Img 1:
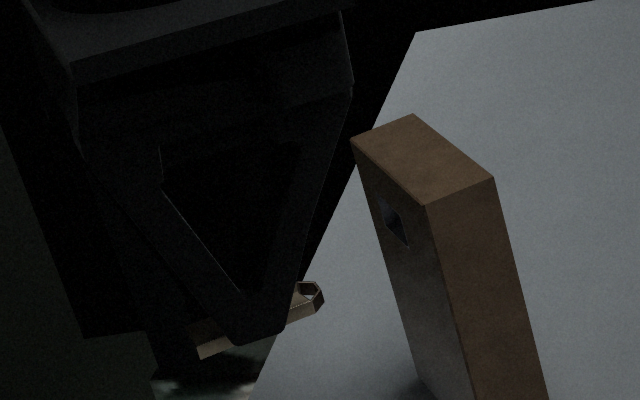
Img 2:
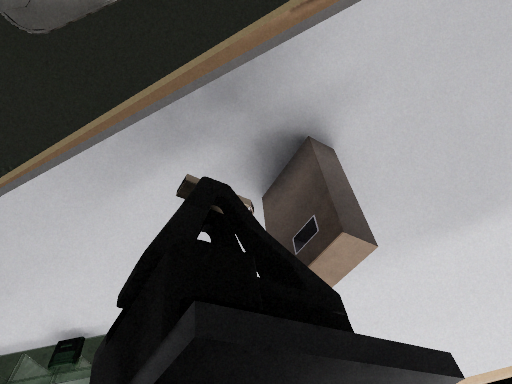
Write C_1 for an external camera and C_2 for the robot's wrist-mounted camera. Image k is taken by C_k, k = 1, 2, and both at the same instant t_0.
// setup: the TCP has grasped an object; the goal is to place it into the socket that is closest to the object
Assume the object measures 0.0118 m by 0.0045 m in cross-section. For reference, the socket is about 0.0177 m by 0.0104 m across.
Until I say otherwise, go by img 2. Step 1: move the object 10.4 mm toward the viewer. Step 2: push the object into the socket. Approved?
No. Twist the object 4 degrees anticlockwise, as seen from its rear end. Then make that move, and slide it straight in.
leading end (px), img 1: (320, 291)
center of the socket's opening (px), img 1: (392, 220)
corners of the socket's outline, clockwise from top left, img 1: (376, 193), (399, 215), (408, 248), (385, 225)
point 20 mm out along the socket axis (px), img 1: (327, 247)
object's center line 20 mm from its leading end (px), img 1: (252, 319)
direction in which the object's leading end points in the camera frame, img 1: [0.92, -0.36, 0.18]
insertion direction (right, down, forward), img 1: [0.91, -0.37, 0.19]
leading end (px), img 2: (251, 213)
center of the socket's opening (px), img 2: (304, 234)
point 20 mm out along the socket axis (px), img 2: (270, 221)
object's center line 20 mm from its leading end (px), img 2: (215, 198)
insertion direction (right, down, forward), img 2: [0.86, 0.36, 0.36]
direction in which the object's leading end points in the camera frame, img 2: [0.85, 0.37, 0.37]
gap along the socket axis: 26.7 mm
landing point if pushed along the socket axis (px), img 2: (295, 230)
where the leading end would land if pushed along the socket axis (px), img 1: (408, 254)
